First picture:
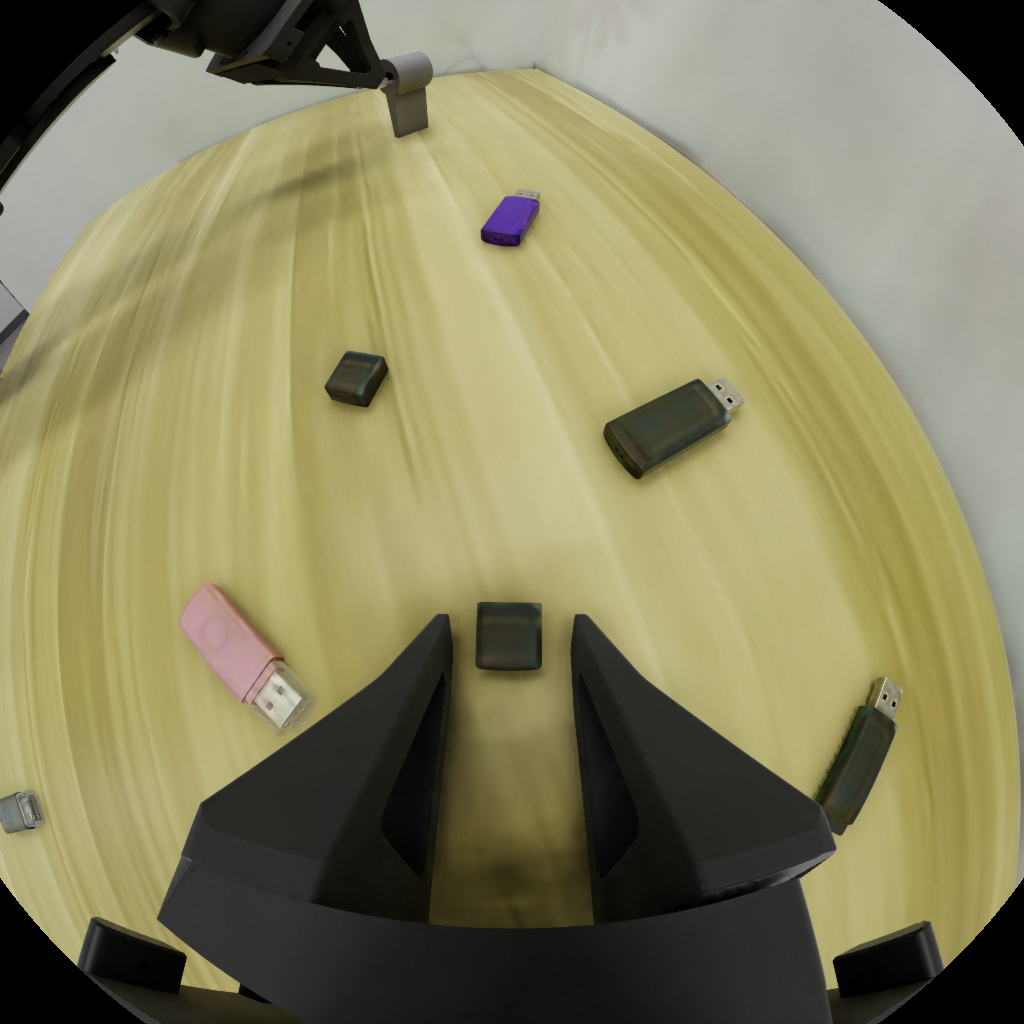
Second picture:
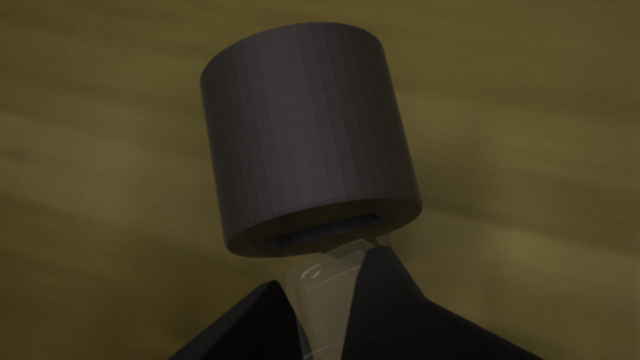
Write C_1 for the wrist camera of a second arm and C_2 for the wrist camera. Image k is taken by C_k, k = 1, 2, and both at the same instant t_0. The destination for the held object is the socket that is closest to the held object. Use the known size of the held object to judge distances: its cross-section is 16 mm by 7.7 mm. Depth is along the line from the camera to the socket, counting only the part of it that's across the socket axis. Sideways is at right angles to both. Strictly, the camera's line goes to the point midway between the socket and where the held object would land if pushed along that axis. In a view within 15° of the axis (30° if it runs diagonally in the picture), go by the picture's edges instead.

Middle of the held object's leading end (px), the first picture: [382, 83]
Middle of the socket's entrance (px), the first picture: [386, 77]
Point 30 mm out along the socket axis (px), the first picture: [349, 89]
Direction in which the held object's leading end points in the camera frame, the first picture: [0.61, -0.61, 0.51]
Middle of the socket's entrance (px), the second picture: [325, 231]
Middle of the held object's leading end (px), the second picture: [330, 259]
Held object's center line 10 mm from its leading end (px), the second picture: [343, 316]
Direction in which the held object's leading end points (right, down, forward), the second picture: [-0.19, -0.81, 0.55]
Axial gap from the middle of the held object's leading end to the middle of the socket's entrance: 4.0 mm
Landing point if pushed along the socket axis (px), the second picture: [326, 236]
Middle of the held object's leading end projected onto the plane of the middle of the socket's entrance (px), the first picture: [386, 81]
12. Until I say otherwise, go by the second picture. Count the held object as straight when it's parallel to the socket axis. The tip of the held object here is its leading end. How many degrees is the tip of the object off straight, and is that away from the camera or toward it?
16.0°, away from the camera
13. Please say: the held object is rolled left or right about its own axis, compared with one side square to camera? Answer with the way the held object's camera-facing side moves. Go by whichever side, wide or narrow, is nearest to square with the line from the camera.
Left
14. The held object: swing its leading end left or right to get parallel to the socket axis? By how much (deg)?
1.4° right
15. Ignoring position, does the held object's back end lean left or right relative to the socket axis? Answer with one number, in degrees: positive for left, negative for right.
-1.4
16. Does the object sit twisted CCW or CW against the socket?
It sits twisted 15.0° CCW.
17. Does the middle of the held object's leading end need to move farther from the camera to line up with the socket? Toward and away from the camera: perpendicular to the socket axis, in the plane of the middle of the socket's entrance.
No
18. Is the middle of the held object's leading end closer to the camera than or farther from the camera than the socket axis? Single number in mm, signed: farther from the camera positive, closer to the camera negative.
+3.7
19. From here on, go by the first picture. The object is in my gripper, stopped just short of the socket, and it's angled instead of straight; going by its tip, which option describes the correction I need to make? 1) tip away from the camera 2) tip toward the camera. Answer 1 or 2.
2
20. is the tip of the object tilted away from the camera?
yes
